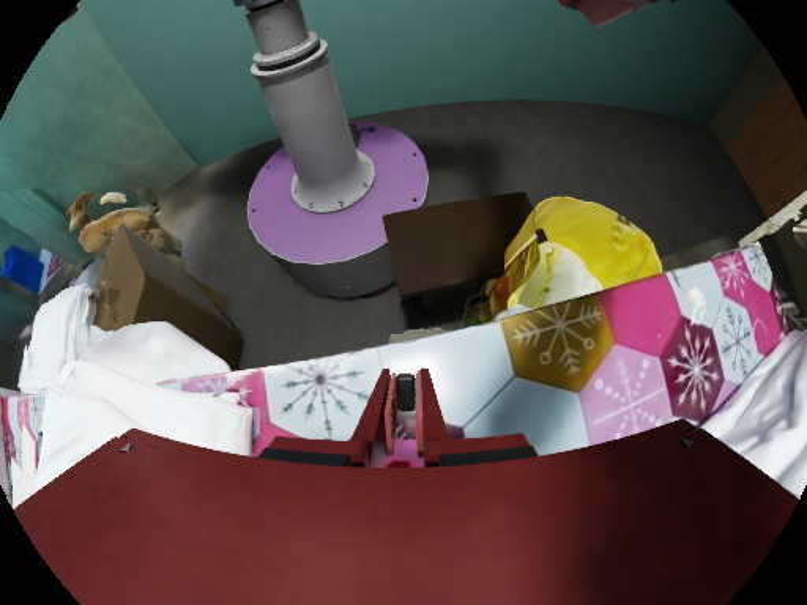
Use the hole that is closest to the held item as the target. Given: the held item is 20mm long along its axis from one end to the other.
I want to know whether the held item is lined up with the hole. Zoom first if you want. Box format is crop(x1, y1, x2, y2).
crop(330, 340, 500, 510)
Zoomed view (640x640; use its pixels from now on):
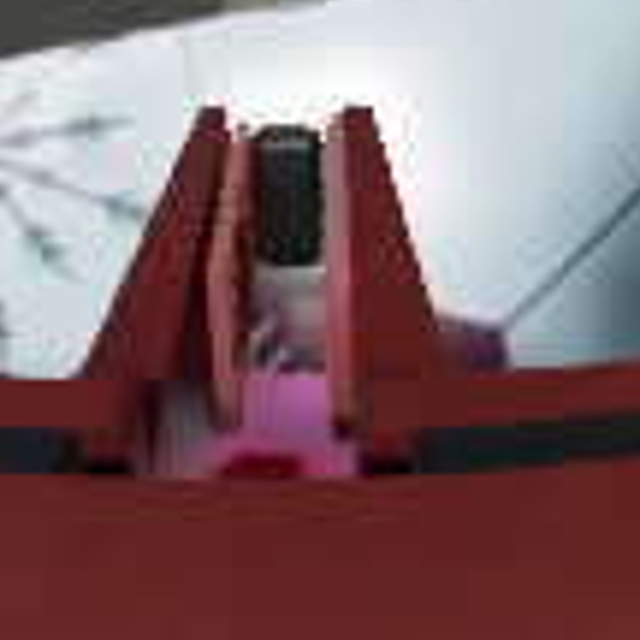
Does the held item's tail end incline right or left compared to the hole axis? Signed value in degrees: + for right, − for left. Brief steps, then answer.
Leading end at (291, 264)
10 mm back along its center line: (288, 196)
If it were straight, that would be at (288, 196)
The difference has a component of 0.0 px left
At about 7.69 px/mm, that's 0.0 / 7.69 = 0.0 mm
Its tail end leans asin(0.0 / 10) = 0° that way
Answer: 0
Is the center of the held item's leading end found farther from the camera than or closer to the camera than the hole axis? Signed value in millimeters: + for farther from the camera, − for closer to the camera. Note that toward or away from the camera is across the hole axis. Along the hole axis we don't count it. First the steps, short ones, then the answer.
Leading end at (291, 264), hole at (266, 473)
Gap along the axis ≈ 37.5 mm
Pushed straight in, it lands at (300, 485)
Its miss has a component of 13.4 px closer to the camera
Scale that way ≈ 3.89 px/mm
Offset = 13.4 / 3.89 = 3.4 mm
Answer: -3.4
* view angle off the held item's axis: 63 degrees
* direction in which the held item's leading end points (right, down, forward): [0.04, 0.99, 0.11]
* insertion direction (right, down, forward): [0.04, 0.99, 0.10]
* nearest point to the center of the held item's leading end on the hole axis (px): (253, 254)
